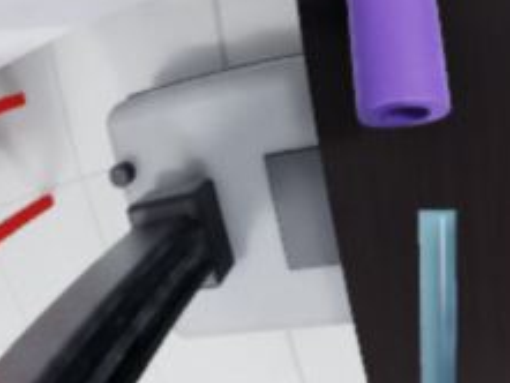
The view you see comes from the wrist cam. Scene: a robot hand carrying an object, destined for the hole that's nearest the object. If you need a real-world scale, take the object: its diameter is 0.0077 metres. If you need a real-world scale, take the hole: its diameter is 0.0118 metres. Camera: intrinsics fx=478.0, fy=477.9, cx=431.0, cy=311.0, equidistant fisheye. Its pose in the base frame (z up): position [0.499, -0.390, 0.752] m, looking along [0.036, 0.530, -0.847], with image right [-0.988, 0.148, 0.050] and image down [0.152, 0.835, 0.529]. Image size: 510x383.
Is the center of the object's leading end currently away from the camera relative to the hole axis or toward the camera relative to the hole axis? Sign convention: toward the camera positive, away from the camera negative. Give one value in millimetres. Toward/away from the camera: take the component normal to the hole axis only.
-0.1
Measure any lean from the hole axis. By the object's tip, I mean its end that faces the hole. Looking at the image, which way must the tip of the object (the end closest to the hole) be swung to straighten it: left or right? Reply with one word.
left
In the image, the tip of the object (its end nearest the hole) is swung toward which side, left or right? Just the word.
right
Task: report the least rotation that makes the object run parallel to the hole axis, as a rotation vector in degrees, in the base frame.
[4, -3, 5]
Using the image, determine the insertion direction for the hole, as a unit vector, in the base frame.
[-0.04, -0.91, -0.42]
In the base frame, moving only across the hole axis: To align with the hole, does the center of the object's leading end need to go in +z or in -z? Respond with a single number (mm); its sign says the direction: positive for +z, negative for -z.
0.1
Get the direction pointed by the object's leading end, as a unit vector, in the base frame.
[-0.15, -0.92, -0.35]
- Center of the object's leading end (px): (437, 210)
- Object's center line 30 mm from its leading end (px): (438, 347)
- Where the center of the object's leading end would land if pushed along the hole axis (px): (425, 112)
